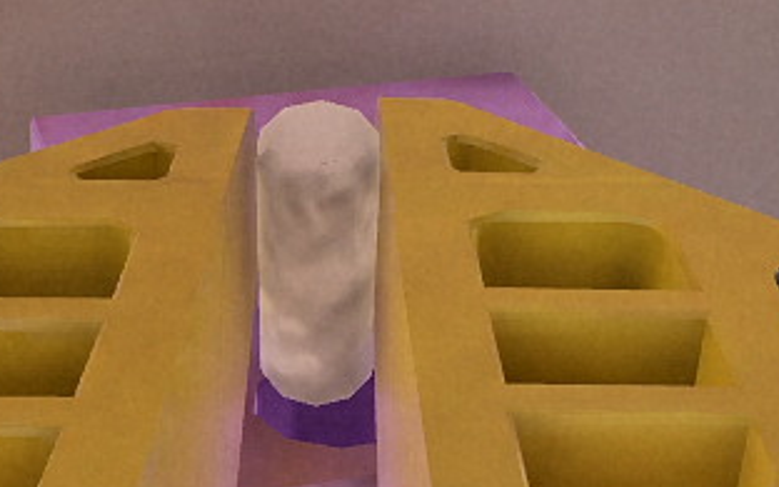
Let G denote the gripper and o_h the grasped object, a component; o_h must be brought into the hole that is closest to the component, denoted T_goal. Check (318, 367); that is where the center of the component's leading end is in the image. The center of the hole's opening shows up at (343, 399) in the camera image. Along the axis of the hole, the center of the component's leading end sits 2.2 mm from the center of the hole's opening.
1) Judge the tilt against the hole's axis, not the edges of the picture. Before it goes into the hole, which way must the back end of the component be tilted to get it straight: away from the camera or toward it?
The back end must be tilted 23° away from the camera.
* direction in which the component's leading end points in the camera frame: [-0.08, 0.72, 0.69]
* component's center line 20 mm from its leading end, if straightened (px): (322, 97)
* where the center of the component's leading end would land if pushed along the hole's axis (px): (317, 396)
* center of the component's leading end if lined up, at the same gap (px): (343, 370)
